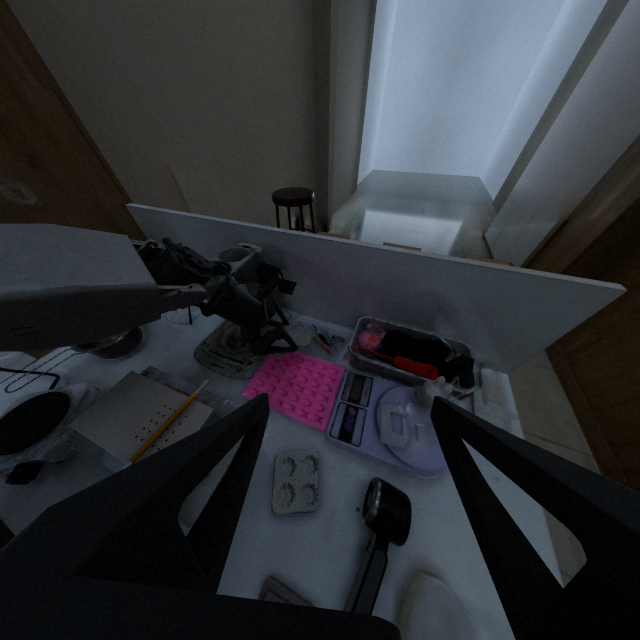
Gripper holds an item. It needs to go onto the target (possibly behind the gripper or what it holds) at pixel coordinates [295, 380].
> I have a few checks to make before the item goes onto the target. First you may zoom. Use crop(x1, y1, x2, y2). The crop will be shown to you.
crop(170, 260, 390, 480)
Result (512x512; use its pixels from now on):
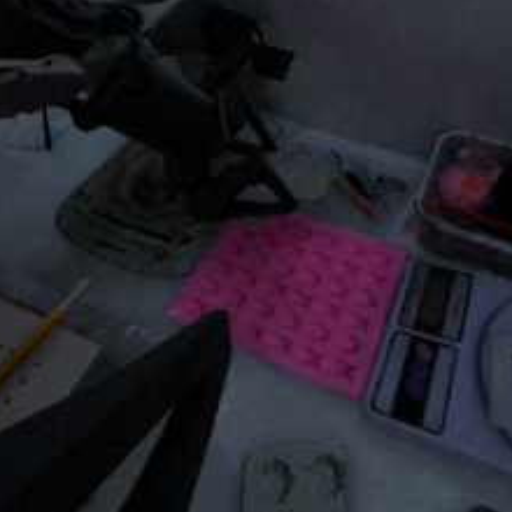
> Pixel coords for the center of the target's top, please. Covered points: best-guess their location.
(291, 281)
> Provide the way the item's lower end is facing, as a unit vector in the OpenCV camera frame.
[0.07, 0.77, 0.63]
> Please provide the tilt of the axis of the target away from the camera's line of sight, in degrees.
26°
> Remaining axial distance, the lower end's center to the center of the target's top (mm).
Unclear at this size: about 38 to 85 mm. A closer look would help.
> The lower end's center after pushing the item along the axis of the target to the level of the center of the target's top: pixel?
(287, 231)
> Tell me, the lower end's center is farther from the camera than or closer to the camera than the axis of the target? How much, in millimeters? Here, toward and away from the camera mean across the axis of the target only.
Unclear from this view: somewhere between 52 mm farther and 63 mm farther. A closer look or another angle would help.
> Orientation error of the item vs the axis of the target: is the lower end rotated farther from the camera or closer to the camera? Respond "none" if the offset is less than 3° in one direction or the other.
Closer
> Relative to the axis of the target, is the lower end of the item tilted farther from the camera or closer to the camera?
Closer
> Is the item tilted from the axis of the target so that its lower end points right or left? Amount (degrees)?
Right, 1°
